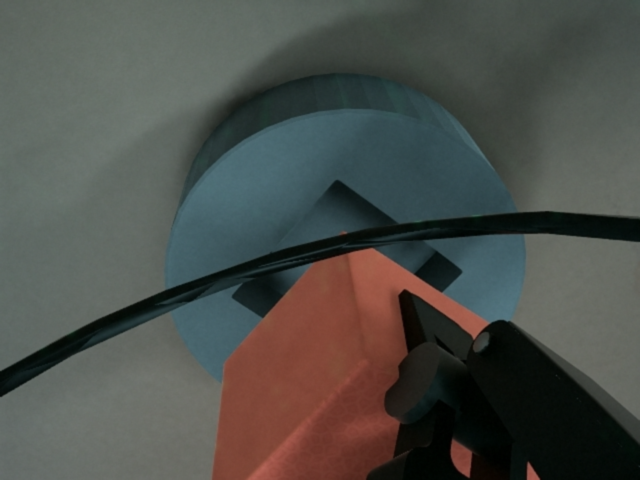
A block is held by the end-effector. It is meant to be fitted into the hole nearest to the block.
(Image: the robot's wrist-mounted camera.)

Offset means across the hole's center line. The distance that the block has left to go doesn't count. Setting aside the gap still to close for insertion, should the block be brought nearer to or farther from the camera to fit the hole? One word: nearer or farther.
farther
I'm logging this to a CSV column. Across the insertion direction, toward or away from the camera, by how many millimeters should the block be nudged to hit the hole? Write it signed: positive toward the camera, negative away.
-4.1
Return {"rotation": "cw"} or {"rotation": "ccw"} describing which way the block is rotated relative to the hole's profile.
{"rotation": "ccw"}
